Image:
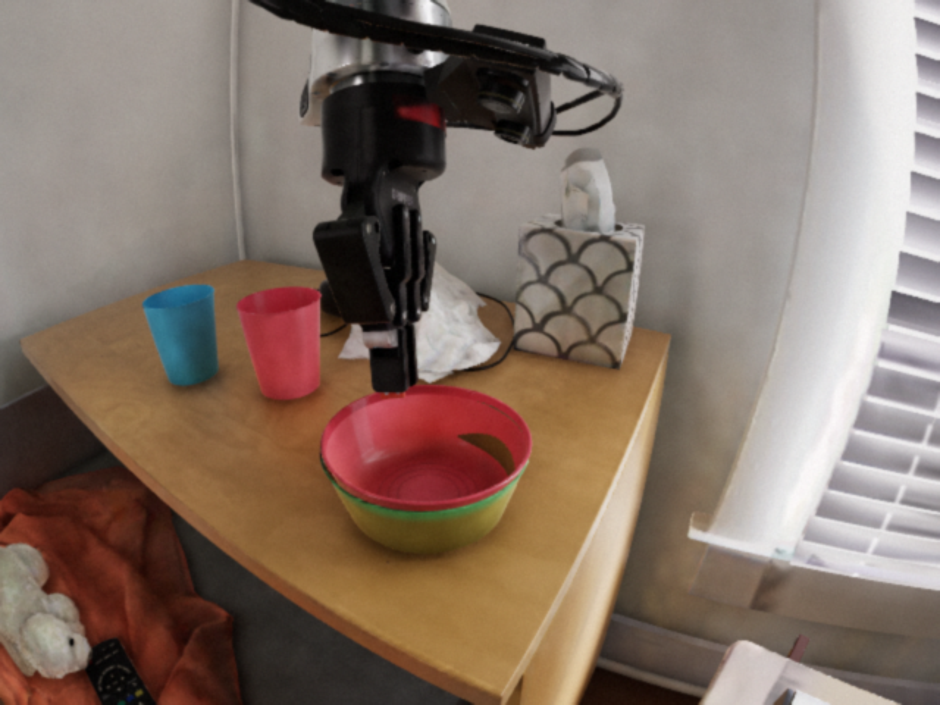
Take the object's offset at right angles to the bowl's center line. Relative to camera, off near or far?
Far
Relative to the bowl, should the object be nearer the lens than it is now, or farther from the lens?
Nearer
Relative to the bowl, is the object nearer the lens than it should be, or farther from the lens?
Farther
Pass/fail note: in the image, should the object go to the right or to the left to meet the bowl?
To the right
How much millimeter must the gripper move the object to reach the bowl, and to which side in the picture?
18.4 mm to the right
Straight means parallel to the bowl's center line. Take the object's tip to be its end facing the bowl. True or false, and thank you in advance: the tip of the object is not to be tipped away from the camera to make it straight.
False
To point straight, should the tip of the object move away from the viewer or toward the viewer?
away
